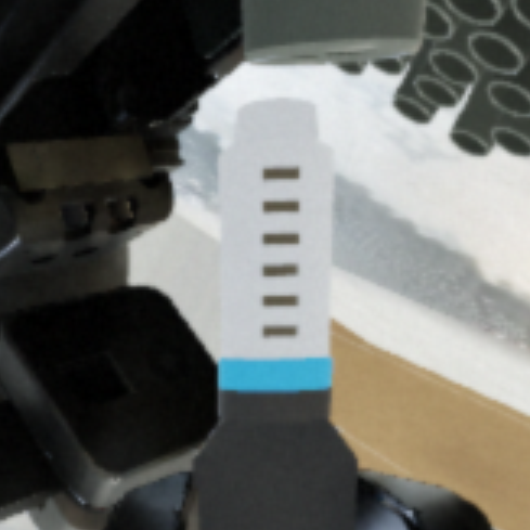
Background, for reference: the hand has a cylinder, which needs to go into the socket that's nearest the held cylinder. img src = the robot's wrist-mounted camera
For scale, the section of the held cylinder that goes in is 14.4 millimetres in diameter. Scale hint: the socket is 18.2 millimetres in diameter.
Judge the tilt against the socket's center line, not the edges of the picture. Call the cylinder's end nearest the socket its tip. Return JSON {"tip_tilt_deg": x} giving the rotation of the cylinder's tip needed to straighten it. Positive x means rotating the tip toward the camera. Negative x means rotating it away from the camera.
{"tip_tilt_deg": 14}
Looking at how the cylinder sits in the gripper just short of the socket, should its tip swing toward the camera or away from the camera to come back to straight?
Its tip should swing 14° toward the camera.
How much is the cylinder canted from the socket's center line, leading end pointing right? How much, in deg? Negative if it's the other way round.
0
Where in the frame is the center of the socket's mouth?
[331, 57]
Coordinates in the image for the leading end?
[276, 110]
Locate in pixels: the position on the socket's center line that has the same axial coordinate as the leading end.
[330, 106]
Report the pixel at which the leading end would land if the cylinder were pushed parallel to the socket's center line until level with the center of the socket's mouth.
[276, 61]
